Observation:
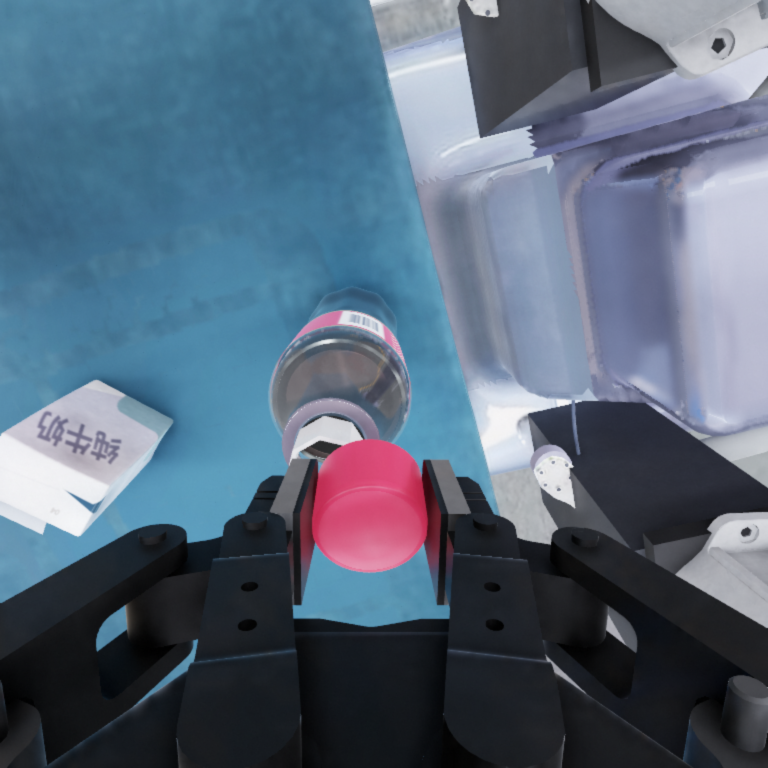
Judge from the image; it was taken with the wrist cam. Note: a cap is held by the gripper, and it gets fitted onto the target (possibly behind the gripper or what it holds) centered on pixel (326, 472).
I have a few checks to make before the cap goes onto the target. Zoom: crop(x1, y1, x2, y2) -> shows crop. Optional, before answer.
crop(270, 330, 560, 620)
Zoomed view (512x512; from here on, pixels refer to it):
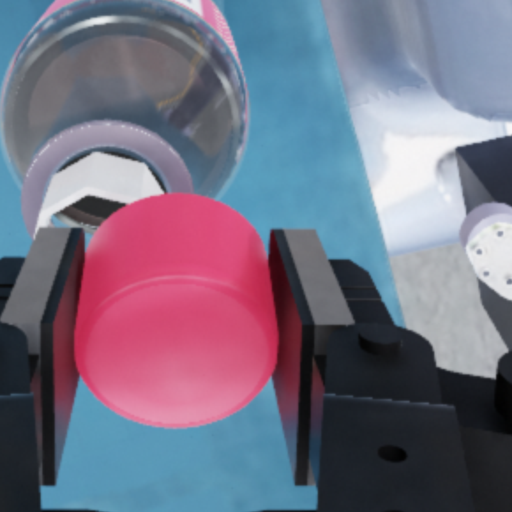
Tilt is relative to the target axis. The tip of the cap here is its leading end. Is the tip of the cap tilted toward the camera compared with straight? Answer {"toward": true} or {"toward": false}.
{"toward": true}
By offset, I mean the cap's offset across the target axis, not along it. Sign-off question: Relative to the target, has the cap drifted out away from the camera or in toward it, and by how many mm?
In toward the camera, 4.0 mm
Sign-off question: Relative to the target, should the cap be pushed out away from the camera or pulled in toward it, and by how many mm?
Out away from the camera, 4.0 mm
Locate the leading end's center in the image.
x=176, y=271
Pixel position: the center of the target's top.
x=98, y=252
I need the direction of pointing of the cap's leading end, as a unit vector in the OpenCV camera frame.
[-0.03, -0.45, 0.89]
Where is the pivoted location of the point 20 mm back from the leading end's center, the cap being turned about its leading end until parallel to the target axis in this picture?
x=174, y=335
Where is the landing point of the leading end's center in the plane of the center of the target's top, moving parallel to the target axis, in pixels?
x=176, y=239
